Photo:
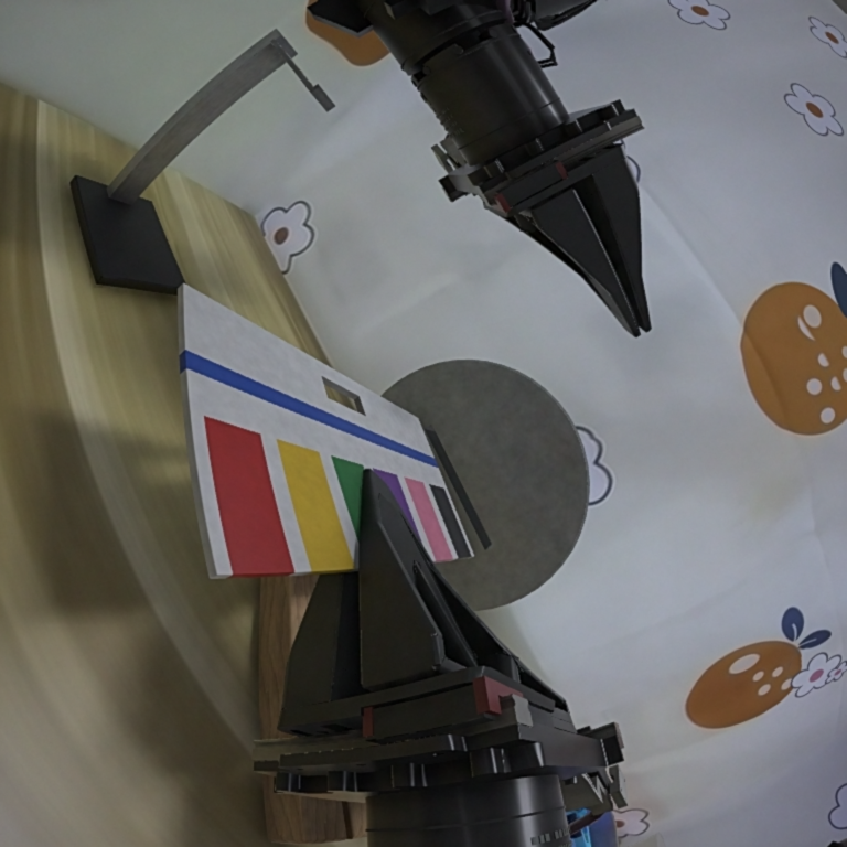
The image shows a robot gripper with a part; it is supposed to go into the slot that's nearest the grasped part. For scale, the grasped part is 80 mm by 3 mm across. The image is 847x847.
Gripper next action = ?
Swing the part's rear end 6 degrees to the right and 8 degrees toward the bottom of the picture, pivoting on its leading end. Move the part 1.5 mm to the left and 2.4 mm toward the bottom of the picture. Then slide it straight in.

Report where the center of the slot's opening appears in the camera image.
[458, 486]

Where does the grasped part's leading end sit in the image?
[442, 485]

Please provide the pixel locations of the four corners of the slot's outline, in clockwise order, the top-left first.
[424, 428], [431, 424], [493, 546], [485, 550]

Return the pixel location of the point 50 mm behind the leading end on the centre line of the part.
[396, 471]

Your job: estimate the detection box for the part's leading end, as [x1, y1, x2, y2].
[413, 418, 474, 557]

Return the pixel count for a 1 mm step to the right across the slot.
1.6

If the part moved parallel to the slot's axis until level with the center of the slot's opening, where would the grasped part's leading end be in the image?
[460, 482]
